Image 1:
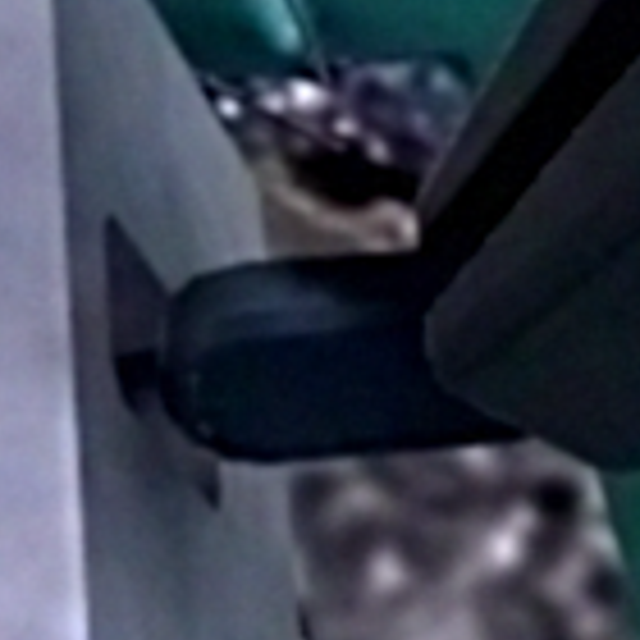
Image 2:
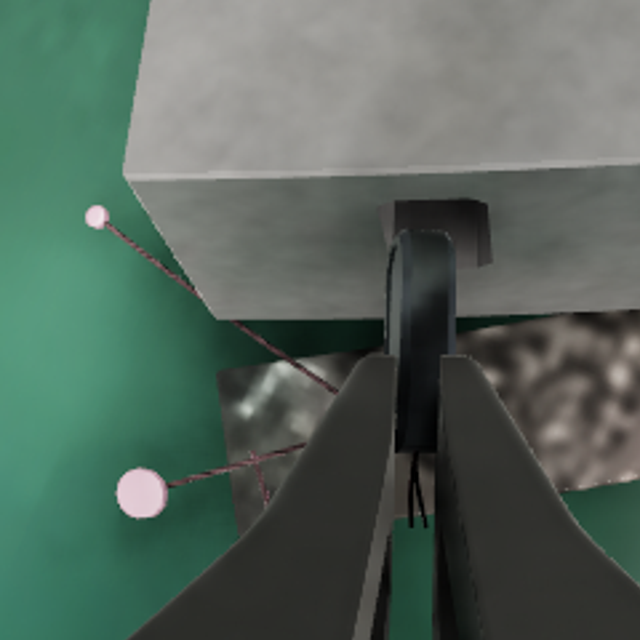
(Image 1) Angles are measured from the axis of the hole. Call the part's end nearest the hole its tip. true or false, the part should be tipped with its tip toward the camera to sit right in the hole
false
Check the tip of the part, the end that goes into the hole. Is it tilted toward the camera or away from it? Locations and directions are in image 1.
Toward the camera
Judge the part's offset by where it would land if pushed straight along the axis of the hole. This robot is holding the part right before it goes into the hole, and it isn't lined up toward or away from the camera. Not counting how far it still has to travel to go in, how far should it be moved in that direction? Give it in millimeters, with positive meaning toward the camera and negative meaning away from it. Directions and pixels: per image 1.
-2.6 mm
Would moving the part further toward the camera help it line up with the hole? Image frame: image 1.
No
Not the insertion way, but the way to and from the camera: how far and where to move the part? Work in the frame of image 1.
2.6 mm farther from the camera
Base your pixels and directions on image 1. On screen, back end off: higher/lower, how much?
Lower, 7°
